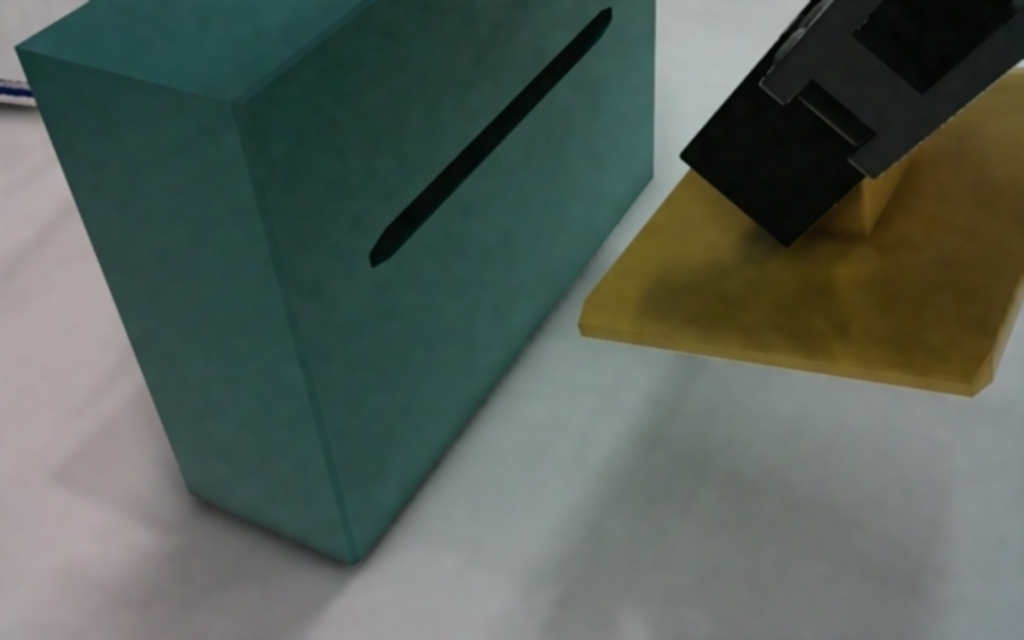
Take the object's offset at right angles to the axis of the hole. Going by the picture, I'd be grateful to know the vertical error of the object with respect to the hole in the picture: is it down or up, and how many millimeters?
Down, 3 mm
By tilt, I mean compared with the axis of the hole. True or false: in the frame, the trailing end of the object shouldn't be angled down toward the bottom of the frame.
False
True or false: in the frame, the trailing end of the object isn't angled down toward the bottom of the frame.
True
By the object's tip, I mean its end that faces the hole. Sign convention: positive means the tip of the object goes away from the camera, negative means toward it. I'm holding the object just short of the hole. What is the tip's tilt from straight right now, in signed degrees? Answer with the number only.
8
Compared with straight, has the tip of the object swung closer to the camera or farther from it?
farther
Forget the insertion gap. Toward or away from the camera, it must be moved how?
Toward the camera
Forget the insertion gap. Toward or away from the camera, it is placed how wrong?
Too far away from the camera
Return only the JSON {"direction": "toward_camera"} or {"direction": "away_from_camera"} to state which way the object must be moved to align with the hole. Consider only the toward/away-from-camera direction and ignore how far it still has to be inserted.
{"direction": "toward_camera"}
